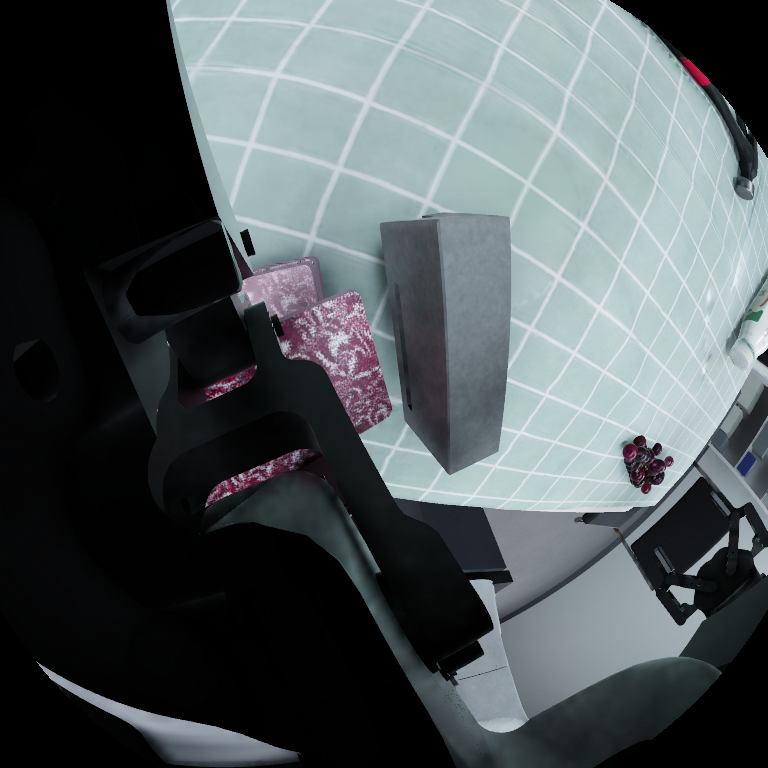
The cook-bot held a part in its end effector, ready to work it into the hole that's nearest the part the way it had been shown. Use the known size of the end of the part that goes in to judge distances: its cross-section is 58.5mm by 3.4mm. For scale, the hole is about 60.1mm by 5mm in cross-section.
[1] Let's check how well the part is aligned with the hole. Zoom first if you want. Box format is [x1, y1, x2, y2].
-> [260, 240, 480, 460]
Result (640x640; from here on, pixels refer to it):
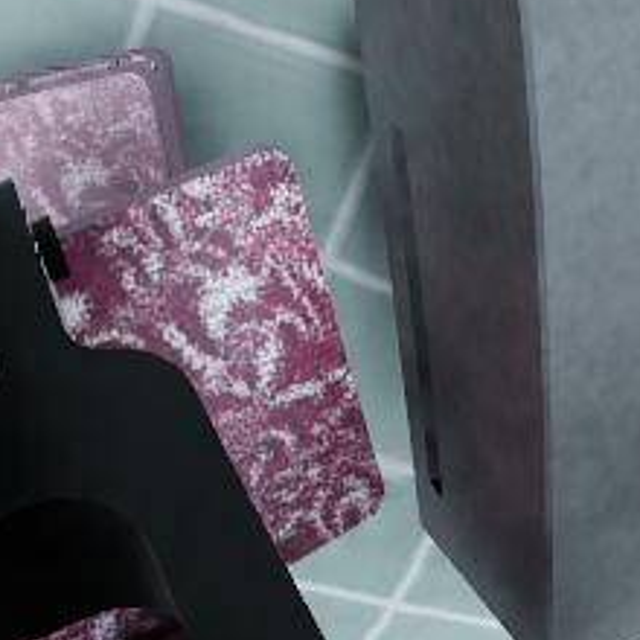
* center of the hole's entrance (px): (418, 325)
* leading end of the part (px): (339, 334)
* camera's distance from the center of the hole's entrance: 13.0 cm
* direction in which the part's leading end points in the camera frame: [0.78, -0.46, 0.42]
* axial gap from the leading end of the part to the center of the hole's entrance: 12.2 mm
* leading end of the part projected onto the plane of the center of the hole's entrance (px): (418, 311)
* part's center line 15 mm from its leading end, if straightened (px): (237, 364)
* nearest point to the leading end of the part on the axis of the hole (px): (340, 348)
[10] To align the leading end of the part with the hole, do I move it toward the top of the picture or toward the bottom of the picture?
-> down
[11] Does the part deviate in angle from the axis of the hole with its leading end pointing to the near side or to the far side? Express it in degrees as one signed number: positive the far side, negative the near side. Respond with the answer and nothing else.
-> 12
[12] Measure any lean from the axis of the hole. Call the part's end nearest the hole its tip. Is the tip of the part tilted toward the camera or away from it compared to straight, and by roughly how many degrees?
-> Away from the camera, 12°
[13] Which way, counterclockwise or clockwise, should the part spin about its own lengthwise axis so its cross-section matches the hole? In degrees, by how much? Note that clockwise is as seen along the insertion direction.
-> 4 degrees clockwise
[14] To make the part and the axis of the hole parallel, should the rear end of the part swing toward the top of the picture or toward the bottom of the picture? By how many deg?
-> 11 degrees up
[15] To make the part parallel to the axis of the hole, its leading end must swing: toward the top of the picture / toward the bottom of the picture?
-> down
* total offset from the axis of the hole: 2.4 mm
